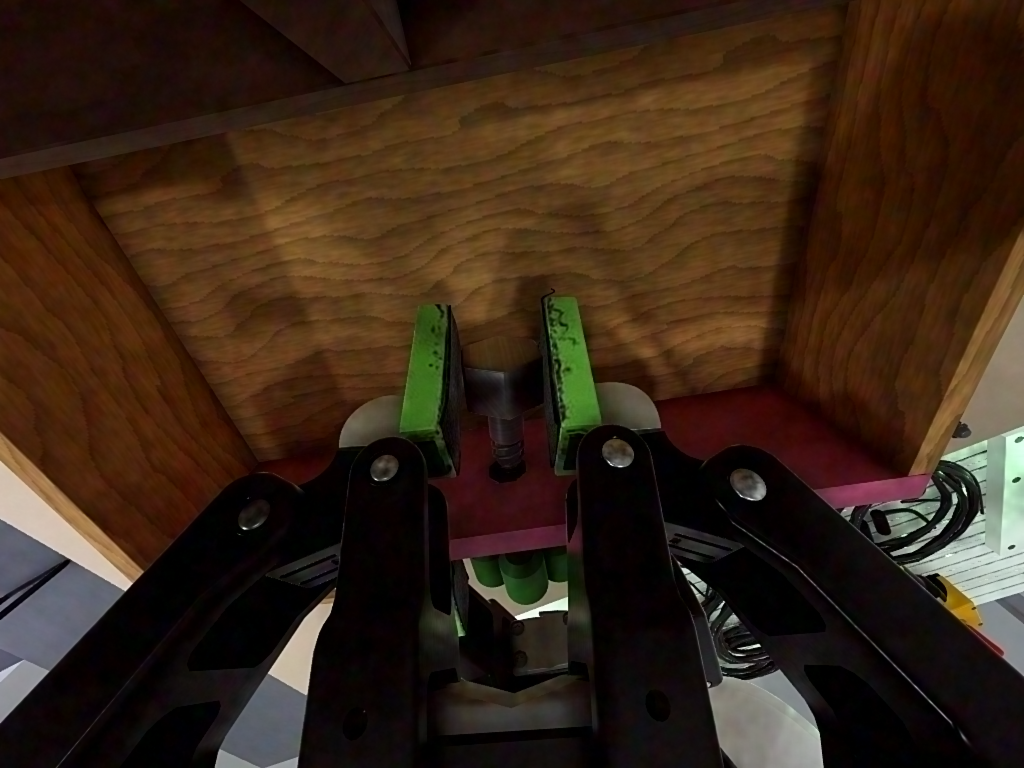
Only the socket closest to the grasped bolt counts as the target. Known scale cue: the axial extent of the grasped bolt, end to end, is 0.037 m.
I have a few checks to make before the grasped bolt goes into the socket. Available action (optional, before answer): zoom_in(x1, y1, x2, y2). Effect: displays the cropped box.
zoom_in(420, 310, 610, 500)
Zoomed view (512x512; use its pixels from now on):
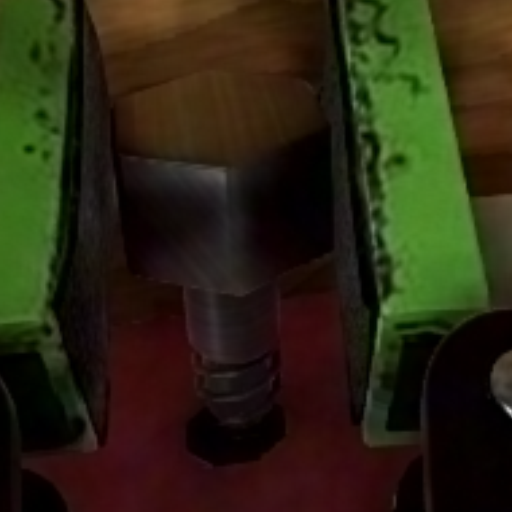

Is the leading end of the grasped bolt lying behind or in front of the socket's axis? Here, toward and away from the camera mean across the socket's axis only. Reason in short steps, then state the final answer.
Leading end at (240, 414), socket at (234, 423)
Gap along the axis ≈ 2.4 mm
Pushed straight in, it lands at (244, 430)
Its miss has a component of 9.5 px toward the viewer
Scale that way ≈ 5.89 px/mm
Offset = 9.5 / 5.89 = 1.6 mm
Final answer: In front

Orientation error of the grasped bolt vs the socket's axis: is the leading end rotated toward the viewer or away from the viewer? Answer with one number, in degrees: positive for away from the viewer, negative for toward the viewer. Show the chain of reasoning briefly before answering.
If it were straight, the grasped bolt would be seen about 50° from end-on
It's seen about 49° from end-on
Its tail end leans 50 - 49 = 1° toward the viewer, so its leading end points away from the viewer
Final answer: 1

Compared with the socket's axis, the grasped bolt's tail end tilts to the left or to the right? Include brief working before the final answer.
Leading end at (240, 414)
30 mm back along its center line: (222, 176)
If it were straight, that would be at (188, 177)
The difference has a component of 33.3 px to the right
At about 10.34 px/mm, that's 33.3 / 10.34 = 3.2 mm
Its tail end leans asin(3.2 / 30) = 6° that way, so its leading end points to the left
Final answer: Right

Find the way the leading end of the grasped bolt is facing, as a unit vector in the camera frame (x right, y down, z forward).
[0.06, 0.87, 0.48]

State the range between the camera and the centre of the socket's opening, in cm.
11.3 cm

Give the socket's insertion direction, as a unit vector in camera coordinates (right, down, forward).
[0.17, 0.87, 0.47]
